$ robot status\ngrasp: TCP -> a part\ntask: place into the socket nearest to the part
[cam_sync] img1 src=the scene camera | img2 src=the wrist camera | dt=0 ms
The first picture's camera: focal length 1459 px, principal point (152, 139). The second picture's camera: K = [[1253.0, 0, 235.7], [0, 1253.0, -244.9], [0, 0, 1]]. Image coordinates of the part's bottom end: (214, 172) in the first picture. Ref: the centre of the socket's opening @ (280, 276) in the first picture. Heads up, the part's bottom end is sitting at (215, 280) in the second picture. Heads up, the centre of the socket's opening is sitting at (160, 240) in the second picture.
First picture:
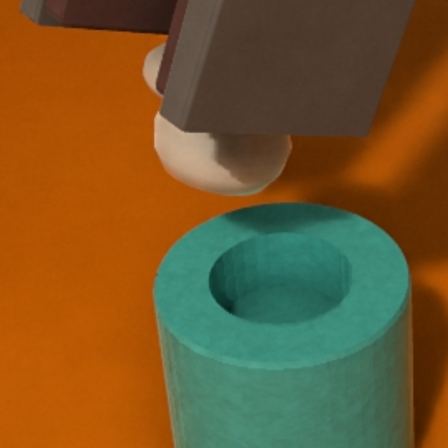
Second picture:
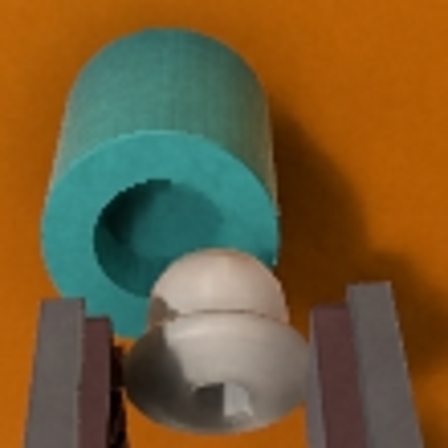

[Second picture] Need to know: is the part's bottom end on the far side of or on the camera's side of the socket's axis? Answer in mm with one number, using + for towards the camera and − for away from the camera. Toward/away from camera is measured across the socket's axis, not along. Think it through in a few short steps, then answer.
The second picture: leading end at (215, 280), socket at (160, 240)
The first picture: leading end at (214, 172), socket at (280, 276)
Let g be the gap along the axis, d the offset away from the second picture's camera, and s the offset to the right in the second picture
s ≈ 5.6 mm
In the second picture it looks 3.3 mm out along the axis: 0.57 g + 0.82 d - 0.03 s = 3.3
In the first picture it looks -5.5 mm across the axis (right is positive): 0.86 d - 0.5 s = -5.5
Solving: g = 10.6 mm, d = -3.1 mm
=> 3.1
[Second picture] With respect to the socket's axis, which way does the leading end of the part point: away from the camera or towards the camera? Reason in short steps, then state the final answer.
If it were straight, the part would be seen about 36° from end-on
It's seen about 57° from end-on
Its tail end leans 57 - 36 = 21° away from the camera, so its leading end points towards the camera
=> Towards
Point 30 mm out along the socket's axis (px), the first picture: (259, 4)
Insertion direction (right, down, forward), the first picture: [0.11, 0.83, 0.54]
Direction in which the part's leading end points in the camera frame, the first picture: [-0.19, 0.91, 0.36]
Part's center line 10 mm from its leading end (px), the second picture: (219, 382)
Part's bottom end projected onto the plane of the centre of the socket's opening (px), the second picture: (215, 214)
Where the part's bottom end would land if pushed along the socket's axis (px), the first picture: (223, 259)
